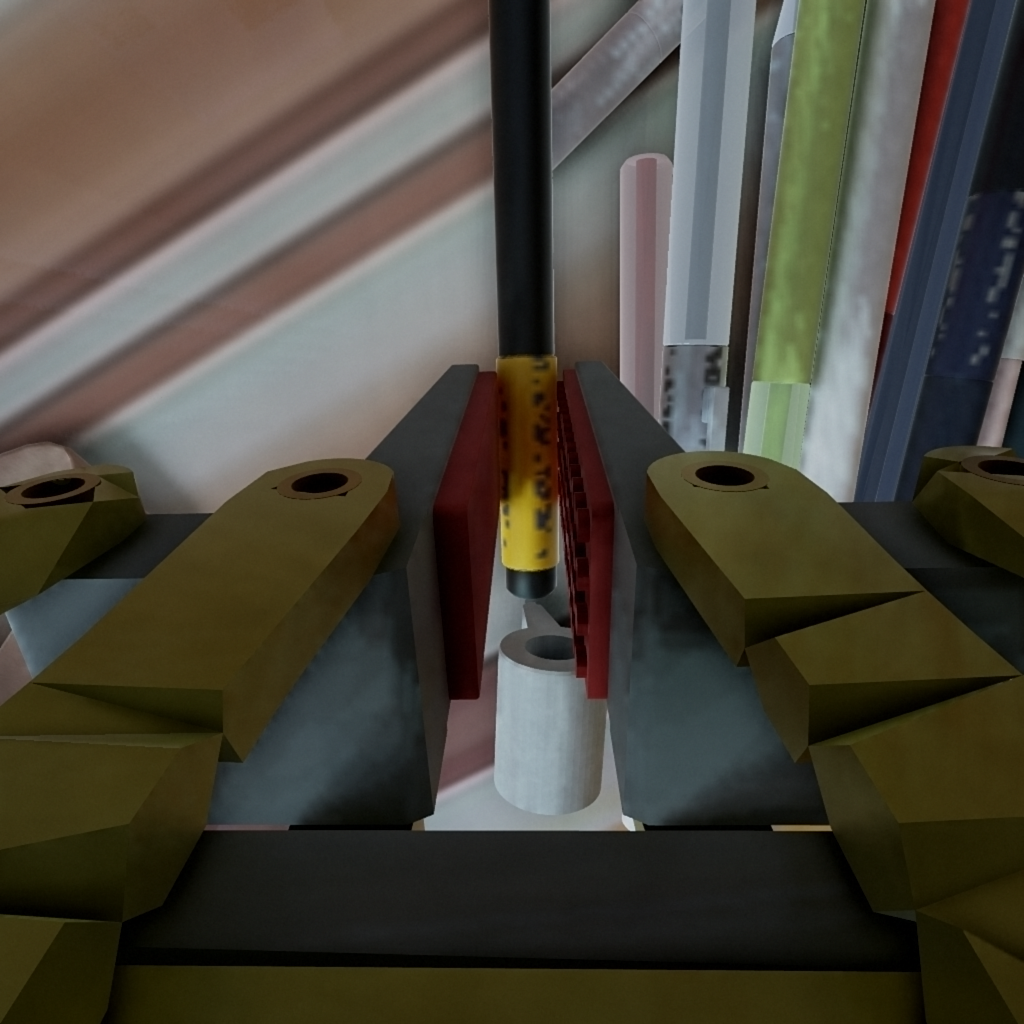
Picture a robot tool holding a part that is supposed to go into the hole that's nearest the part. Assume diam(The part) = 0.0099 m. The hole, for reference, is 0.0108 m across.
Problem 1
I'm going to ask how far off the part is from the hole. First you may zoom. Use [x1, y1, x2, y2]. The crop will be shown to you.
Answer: [350, 390, 730, 770]
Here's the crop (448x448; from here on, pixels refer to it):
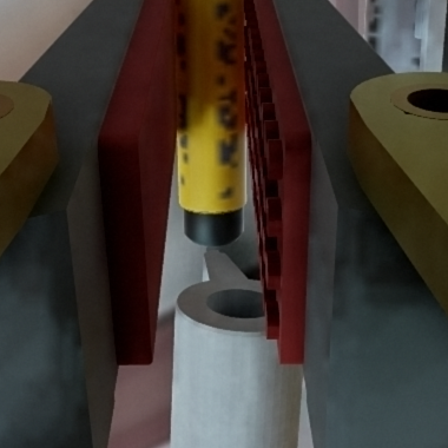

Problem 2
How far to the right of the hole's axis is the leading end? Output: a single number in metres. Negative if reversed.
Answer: -0.0047

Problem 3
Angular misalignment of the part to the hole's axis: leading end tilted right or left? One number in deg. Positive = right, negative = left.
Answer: +4

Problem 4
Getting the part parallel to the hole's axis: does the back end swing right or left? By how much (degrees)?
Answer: right, 4 degrees

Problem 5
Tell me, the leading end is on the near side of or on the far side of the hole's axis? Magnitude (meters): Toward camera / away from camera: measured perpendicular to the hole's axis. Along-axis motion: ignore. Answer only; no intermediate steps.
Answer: far side, 0.0004 m

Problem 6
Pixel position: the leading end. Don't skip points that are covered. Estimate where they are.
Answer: (213, 238)

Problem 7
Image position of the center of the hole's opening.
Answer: (241, 303)

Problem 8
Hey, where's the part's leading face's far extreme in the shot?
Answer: (214, 229)

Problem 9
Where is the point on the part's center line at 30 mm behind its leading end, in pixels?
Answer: (209, 37)

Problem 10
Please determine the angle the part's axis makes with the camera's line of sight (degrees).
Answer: 71 degrees

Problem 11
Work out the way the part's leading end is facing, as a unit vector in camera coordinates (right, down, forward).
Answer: [0.03, 0.98, 0.21]

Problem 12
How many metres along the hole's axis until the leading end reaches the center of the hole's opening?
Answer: 0.0099 m

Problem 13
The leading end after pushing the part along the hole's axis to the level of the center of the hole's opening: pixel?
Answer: (210, 300)
